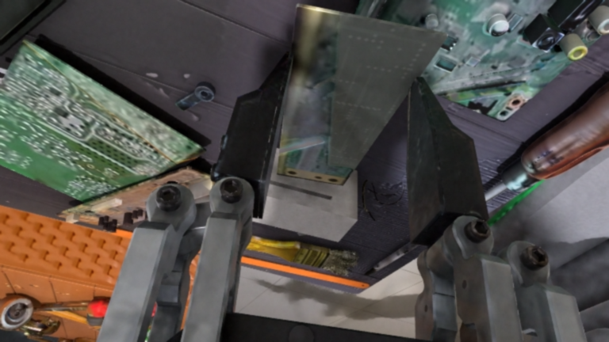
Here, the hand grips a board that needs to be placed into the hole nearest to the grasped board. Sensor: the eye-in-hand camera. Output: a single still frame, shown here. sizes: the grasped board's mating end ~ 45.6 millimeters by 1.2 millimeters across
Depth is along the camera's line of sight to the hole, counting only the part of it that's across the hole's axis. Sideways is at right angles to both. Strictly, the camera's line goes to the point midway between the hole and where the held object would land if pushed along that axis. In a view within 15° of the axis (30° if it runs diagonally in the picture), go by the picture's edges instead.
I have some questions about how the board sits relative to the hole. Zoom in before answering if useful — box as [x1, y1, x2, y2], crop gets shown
[190, 0, 500, 310]
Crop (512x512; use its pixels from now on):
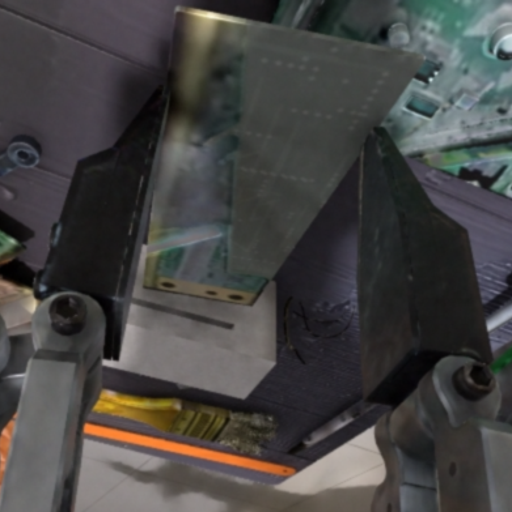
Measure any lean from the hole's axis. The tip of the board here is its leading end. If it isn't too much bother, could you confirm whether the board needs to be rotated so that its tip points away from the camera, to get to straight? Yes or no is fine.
No
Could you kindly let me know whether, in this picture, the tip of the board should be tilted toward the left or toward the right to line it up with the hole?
The tip should be tilted toward the left.
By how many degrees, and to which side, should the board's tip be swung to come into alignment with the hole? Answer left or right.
3 degrees, left
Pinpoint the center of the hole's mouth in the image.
(182, 313)
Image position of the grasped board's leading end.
(197, 296)
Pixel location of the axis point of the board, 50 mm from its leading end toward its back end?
(216, 249)
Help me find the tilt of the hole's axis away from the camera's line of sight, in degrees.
38°
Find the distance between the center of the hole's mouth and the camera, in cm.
25.9 cm
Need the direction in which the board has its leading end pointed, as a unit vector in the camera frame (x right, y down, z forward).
[-0.11, 0.33, 0.94]
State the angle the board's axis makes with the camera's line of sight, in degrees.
19°
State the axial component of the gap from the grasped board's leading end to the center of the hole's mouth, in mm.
14 mm
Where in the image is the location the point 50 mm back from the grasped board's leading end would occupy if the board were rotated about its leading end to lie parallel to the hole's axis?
(244, 215)
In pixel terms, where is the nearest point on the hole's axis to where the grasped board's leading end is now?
(193, 294)
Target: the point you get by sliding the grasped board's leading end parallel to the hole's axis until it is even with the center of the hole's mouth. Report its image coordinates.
(186, 315)
